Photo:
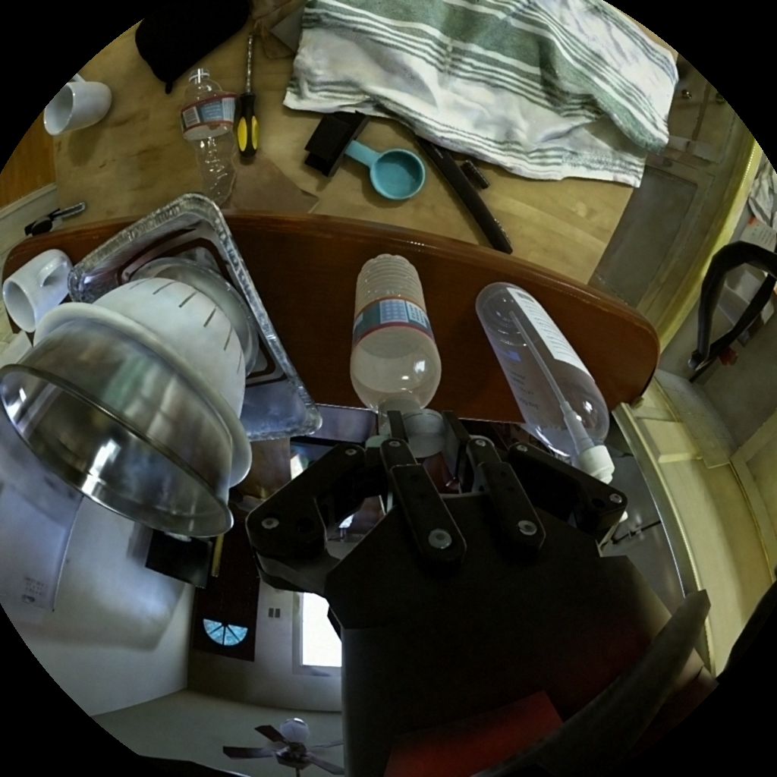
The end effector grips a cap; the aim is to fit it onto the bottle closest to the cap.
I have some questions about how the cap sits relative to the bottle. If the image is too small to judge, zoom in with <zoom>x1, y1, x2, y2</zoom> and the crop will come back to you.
<zoom>350, 360, 490, 500</zoom>
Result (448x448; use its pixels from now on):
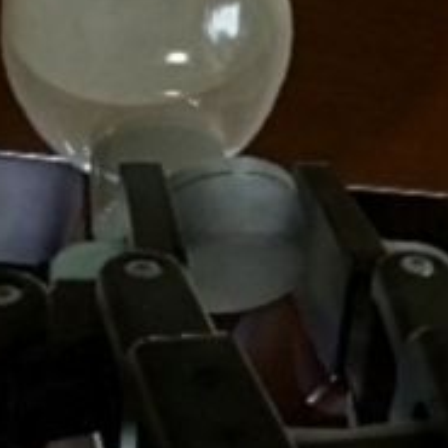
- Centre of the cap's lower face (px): (222, 203)
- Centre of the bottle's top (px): (162, 226)
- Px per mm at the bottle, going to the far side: 3.2
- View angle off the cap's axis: 53°
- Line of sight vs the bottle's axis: 54°
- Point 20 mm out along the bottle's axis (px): (170, 320)
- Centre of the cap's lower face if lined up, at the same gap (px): (163, 234)
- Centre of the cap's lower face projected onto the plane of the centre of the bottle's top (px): (221, 195)
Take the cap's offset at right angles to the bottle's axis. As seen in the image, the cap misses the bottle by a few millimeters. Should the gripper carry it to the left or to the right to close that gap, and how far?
To the left, 11 mm
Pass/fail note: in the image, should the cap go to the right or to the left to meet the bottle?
To the left
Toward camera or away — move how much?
7 mm away from the camera.
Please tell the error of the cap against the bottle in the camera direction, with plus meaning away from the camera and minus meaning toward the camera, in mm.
-7 mm
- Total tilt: 1°
